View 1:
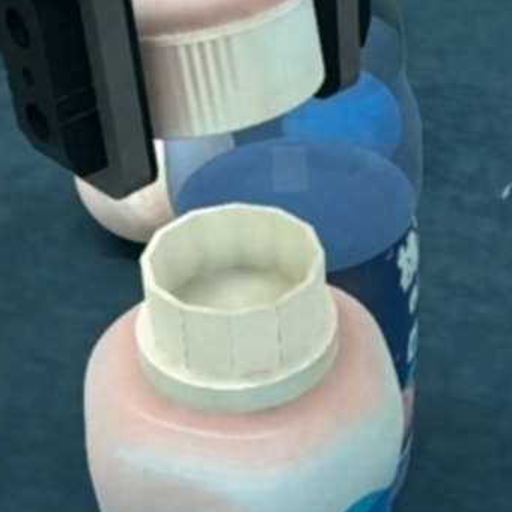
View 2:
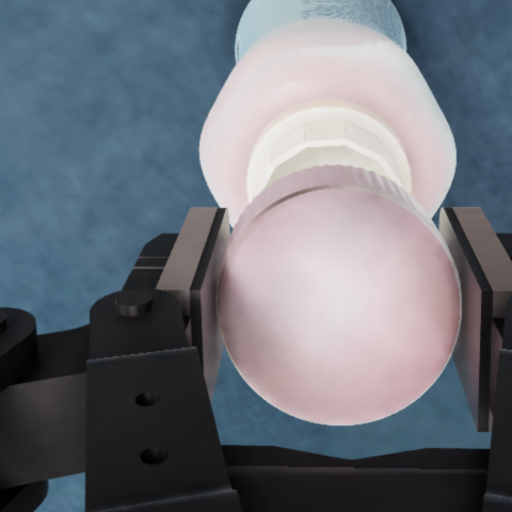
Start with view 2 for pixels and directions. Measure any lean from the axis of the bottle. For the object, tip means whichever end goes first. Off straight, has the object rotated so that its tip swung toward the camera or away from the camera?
Away from the camera

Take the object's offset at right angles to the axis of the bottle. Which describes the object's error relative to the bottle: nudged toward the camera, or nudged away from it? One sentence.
It's nudged toward the camera.

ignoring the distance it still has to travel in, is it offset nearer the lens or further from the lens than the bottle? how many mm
nearer the lens, 3.0 mm
